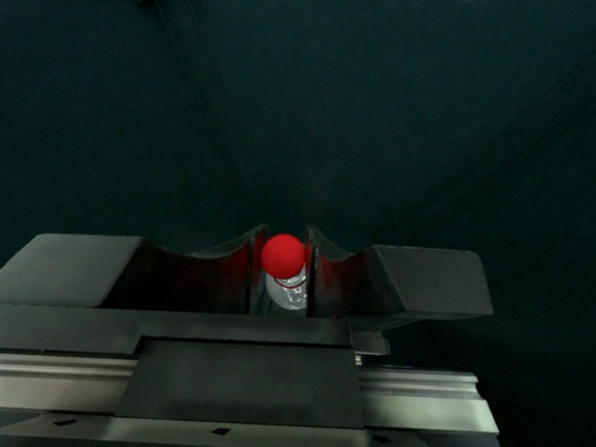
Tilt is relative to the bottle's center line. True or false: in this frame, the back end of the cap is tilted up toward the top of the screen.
False

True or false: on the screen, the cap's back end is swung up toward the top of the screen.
False

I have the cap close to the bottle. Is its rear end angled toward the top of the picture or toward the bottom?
Bottom

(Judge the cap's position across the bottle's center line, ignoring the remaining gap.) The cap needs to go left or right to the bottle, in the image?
Right

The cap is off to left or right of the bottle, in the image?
Left

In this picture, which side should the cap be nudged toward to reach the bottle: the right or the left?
It should be nudged toward the right.

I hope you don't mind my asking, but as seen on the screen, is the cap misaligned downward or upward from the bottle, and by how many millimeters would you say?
Upward, 4.9 mm
